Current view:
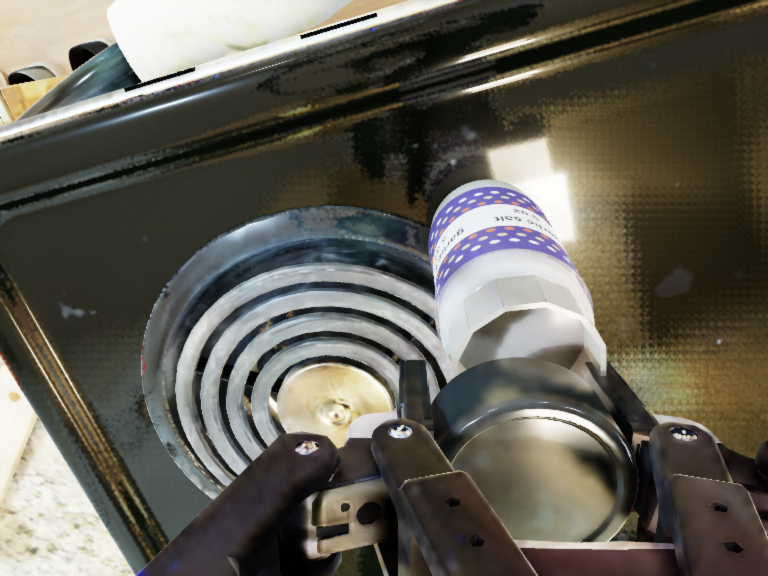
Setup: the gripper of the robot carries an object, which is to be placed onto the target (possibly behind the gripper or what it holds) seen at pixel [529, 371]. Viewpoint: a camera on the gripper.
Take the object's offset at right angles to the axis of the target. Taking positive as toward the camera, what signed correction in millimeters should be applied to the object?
+9.9 mm

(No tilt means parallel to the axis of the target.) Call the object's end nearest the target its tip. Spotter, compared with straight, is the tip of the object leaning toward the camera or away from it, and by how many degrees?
Away from the camera, 3°

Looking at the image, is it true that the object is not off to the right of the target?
Yes

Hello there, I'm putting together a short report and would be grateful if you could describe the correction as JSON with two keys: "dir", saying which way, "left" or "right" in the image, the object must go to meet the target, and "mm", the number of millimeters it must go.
{"dir": "right", "mm": 8.0}

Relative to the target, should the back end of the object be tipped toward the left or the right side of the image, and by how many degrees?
Toward the left side, 3 degrees
